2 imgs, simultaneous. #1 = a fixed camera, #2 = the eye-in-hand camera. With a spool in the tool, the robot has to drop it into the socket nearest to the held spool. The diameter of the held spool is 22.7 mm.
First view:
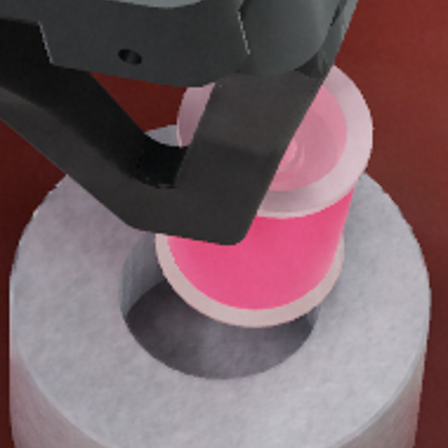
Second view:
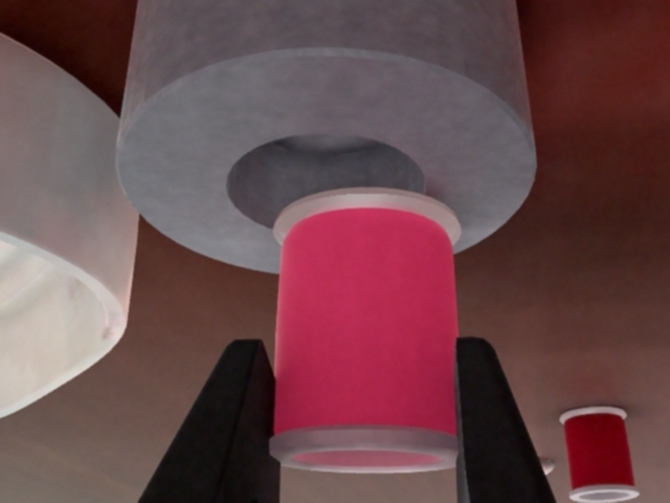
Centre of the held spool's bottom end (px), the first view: [248, 246]
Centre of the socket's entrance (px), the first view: [219, 292]
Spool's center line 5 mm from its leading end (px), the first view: [253, 225]
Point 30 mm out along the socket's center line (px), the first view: [227, 153]
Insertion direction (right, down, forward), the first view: [-0.01, 0.54, 0.84]
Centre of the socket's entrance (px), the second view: [326, 191]
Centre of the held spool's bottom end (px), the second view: [366, 227]
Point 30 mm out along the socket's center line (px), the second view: [324, 434]
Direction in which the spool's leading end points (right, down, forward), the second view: [0.02, -0.93, 0.37]
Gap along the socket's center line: 4.3 mm
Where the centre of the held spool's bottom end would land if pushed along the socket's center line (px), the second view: [366, 197]
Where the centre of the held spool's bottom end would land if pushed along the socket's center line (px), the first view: [247, 265]
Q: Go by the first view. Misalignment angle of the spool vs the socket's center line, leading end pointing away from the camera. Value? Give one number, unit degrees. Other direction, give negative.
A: 3
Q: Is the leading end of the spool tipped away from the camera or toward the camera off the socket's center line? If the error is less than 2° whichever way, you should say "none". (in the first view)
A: Away
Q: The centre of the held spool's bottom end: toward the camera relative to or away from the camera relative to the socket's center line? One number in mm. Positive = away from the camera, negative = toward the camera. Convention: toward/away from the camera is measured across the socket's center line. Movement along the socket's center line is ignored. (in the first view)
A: 4.1
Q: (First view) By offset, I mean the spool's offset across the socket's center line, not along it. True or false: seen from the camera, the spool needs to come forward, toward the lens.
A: True
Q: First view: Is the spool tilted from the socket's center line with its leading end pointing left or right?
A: Left
